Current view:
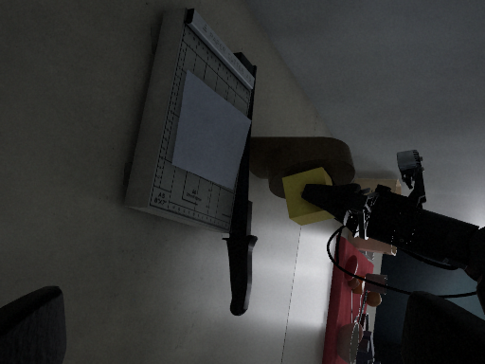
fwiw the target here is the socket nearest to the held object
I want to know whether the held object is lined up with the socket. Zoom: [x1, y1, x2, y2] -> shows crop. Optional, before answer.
[250, 120, 370, 240]
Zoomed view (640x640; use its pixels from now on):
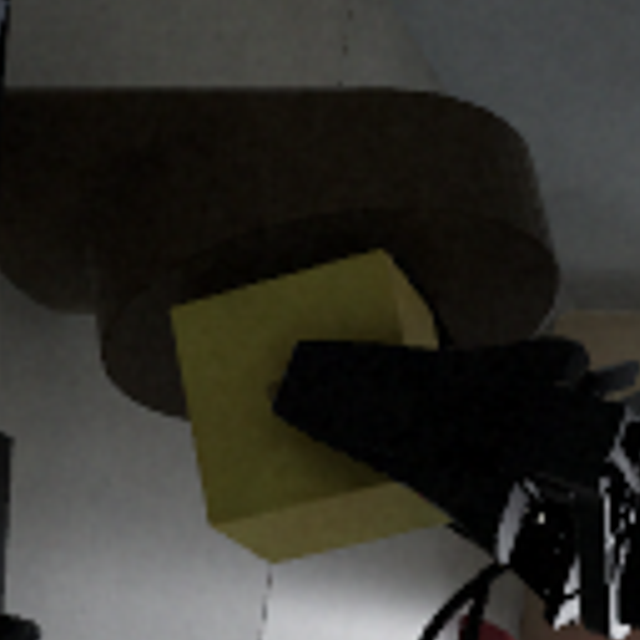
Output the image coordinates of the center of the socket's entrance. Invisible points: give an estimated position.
[329, 329]
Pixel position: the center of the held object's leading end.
[303, 308]
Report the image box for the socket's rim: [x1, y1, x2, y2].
[197, 254, 455, 395]
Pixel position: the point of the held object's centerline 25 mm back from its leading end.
[321, 394]
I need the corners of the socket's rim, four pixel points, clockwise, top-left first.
[197, 313], [406, 254], [455, 343], [260, 395]
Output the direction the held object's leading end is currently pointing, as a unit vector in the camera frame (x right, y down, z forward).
[-0.15, -0.93, 0.33]
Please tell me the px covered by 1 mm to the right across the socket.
3.6
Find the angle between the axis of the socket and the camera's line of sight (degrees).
63.8°
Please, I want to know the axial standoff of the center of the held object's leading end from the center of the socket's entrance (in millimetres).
5.5 mm
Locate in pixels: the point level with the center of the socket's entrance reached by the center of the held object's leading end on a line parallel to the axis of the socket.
[299, 290]
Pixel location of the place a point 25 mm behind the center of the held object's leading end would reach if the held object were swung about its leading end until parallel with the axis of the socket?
[318, 390]
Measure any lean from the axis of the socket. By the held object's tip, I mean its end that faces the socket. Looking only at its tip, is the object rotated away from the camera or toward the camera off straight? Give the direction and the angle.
Toward the camera, 8.7°
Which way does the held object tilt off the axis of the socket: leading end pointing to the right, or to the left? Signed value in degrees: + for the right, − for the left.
-1.2
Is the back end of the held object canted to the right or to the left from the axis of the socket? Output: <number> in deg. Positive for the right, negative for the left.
1.2
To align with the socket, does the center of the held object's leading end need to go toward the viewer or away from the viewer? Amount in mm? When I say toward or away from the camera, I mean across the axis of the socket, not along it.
Can't tell exactly from this view: somewhere between 24.0 mm away and 38.0 mm away. A closer look or another angle would help.
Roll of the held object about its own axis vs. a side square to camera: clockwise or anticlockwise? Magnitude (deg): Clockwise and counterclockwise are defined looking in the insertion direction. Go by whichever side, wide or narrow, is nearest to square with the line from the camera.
anticlockwise, 10.7°
